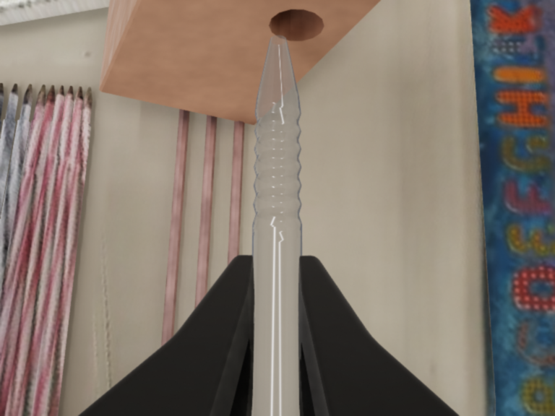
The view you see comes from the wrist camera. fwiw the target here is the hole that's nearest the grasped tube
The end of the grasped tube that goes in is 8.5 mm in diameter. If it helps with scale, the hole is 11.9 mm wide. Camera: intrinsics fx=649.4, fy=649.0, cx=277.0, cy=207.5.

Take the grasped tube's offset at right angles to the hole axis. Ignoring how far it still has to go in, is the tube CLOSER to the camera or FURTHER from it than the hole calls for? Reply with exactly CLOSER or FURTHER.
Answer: FURTHER
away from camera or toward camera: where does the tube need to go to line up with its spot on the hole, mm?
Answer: toward camera, 2 mm
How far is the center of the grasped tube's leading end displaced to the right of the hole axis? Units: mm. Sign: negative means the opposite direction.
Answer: -4
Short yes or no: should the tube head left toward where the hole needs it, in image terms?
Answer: No
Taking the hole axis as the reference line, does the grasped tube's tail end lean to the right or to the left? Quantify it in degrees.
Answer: Right, 1°
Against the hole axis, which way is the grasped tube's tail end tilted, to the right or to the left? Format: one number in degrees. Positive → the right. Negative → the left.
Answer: +1
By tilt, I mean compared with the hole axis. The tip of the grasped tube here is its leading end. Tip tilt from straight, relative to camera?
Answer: 2° away from the camera.
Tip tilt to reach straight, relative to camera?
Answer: 2° toward the camera.
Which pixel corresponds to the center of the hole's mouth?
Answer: (296, 25)
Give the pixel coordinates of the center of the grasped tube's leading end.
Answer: (278, 39)
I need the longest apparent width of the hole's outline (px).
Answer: 55 px
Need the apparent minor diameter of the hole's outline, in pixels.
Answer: 32 px
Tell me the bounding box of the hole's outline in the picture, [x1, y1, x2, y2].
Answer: [269, 9, 323, 40]
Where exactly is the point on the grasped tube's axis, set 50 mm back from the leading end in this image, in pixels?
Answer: (277, 263)
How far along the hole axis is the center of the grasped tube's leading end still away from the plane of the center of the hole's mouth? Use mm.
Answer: 3 mm
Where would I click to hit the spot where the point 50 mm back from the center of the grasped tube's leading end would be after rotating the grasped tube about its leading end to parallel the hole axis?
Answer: (272, 265)
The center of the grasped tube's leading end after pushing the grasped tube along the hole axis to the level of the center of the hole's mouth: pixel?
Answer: (278, 29)
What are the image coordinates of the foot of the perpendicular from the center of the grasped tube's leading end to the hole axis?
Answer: (296, 35)
